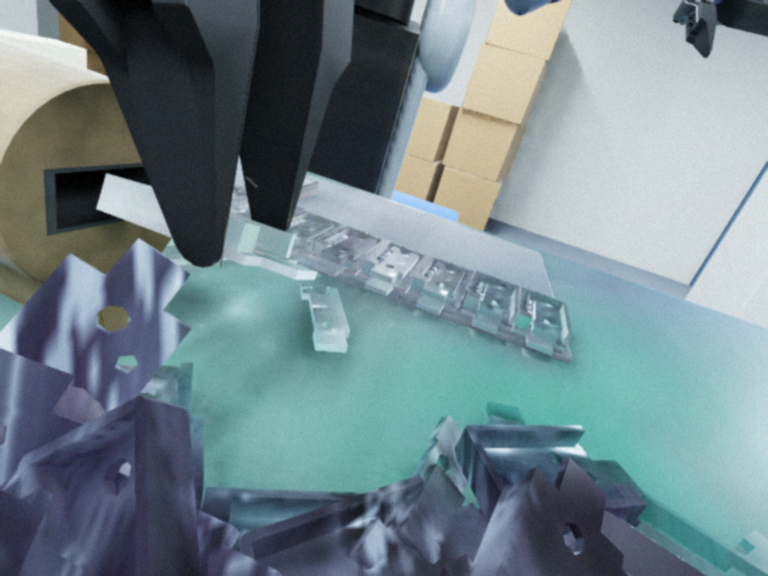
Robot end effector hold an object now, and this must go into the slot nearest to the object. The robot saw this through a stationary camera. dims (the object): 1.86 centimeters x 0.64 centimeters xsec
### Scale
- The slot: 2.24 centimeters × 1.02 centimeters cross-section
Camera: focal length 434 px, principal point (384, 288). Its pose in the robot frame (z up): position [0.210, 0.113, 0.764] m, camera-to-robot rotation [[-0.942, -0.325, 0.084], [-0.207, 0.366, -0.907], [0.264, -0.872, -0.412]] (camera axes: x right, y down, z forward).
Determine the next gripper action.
Swing the object's rear end 2.6° down in the image, pivoting on its leading end. Twist it 19.1° counterclockwise, as seen from its rear end. Then push it straight in.

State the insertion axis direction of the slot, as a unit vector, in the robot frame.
[0.99, -0.15, 0.00]

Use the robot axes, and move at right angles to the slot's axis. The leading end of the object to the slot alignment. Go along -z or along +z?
-z

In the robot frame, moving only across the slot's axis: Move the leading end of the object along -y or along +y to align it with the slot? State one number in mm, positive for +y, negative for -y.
0.5

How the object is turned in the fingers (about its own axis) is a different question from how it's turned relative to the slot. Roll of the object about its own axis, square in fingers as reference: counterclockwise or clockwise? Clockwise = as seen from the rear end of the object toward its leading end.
Clockwise

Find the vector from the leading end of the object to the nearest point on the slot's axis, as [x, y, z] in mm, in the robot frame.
[0.1, 0.5, -0.9]

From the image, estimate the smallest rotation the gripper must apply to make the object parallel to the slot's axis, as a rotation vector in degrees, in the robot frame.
[0, -2, -1]
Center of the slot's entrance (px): (113, 194)
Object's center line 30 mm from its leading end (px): (272, 248)
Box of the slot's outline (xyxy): [54, 165, 160, 229]

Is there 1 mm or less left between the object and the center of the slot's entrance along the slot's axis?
No
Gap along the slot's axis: 6.0 mm
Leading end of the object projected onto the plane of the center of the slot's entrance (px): (116, 189)
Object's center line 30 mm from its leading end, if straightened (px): (269, 255)
